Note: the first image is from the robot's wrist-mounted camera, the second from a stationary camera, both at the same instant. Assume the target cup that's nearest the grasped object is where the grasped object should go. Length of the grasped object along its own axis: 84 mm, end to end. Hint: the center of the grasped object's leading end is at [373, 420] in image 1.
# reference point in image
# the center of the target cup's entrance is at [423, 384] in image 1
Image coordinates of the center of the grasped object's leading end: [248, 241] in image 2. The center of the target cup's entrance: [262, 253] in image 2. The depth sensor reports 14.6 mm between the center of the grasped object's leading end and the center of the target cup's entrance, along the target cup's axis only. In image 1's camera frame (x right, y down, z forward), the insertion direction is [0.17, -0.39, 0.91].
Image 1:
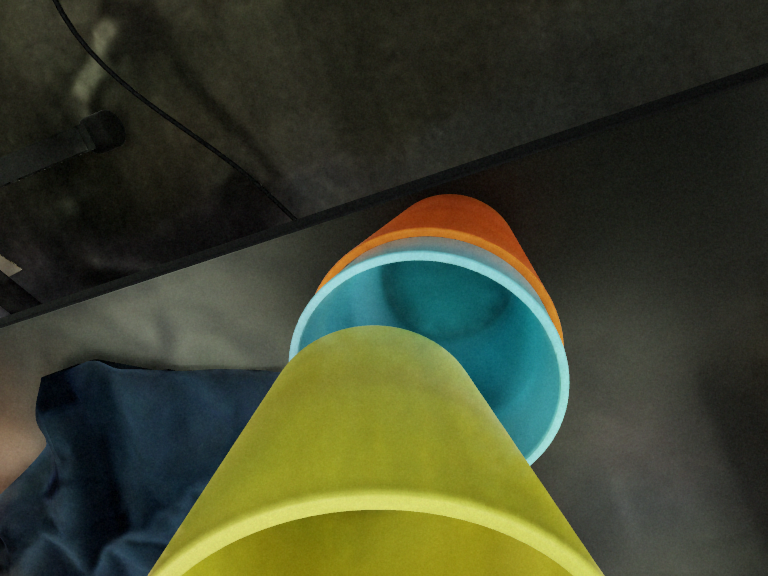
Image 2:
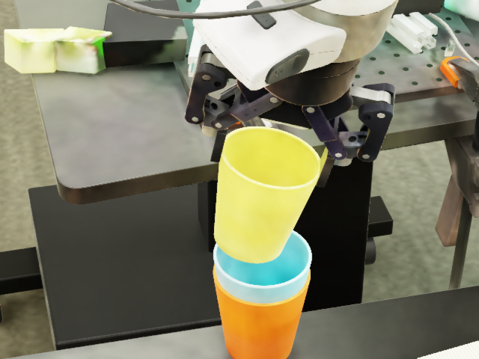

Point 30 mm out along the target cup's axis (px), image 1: [409, 450]
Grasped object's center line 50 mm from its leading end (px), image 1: [374, 556]
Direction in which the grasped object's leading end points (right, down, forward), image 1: [-0.02, -0.33, 0.94]
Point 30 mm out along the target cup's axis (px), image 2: [263, 225]
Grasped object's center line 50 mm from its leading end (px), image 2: [261, 191]
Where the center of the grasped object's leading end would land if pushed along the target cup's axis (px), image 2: [247, 255]
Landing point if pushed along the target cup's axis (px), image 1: [383, 391]

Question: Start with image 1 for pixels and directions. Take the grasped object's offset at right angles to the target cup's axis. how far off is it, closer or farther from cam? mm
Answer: farther, 5.7 mm

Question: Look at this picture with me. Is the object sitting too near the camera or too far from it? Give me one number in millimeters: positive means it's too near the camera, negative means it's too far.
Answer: -5.7 mm

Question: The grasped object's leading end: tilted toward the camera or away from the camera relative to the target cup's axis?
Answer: Away

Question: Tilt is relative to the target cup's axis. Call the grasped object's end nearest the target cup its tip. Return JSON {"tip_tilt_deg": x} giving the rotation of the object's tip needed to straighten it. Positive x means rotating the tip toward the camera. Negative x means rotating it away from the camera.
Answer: {"tip_tilt_deg": 6}
